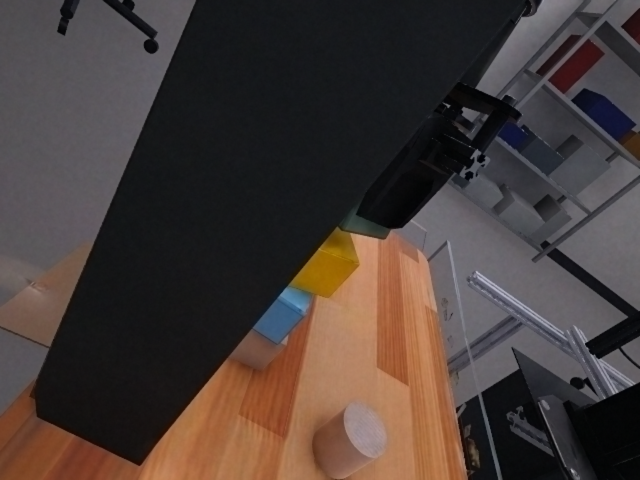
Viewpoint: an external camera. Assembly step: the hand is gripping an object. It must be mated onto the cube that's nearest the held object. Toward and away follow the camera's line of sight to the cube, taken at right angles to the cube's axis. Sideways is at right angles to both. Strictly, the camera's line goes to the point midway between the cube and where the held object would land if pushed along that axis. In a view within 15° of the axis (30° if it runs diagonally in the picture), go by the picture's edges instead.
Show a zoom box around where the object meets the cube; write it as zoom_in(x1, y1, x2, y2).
zoom_in(270, 160, 400, 290)
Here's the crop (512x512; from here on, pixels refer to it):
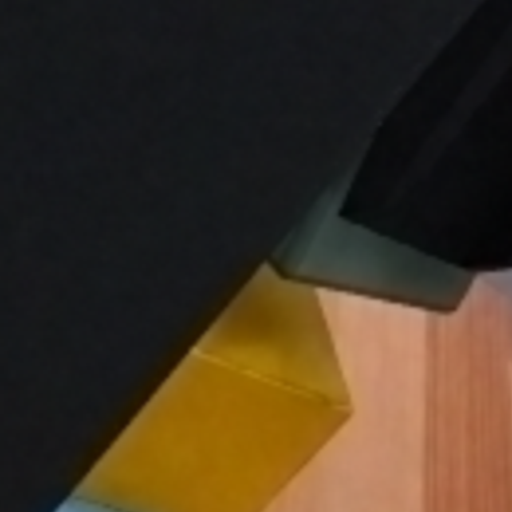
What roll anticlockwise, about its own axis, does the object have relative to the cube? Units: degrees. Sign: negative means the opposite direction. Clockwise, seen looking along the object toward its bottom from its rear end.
+12
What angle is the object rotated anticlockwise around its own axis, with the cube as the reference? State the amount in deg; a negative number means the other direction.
+12
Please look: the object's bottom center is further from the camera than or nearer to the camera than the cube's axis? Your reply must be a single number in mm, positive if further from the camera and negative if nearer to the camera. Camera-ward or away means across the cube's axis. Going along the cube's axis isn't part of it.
+1.8
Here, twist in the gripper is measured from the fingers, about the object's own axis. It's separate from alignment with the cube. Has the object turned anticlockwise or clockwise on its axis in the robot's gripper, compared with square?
Anticlockwise
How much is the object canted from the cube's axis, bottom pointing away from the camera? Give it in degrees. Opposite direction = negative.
-9
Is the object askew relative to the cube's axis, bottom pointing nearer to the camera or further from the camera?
Nearer
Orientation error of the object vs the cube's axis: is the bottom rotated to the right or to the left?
Right
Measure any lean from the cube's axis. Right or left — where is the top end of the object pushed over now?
It is pushed over to the left.
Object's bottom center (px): (311, 245)
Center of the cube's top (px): (253, 305)
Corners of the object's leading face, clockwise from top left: (167, 169), (339, 213), (457, 321), (278, 283)
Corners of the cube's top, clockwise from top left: (149, 199), (314, 271), (361, 414), (182, 344)
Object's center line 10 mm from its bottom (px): (346, 177)
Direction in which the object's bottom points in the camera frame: [-0.42, 0.84, 0.34]
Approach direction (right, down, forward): [-0.56, 0.66, 0.50]
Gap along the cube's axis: 11.1 mm
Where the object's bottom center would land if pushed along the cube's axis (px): (261, 303)
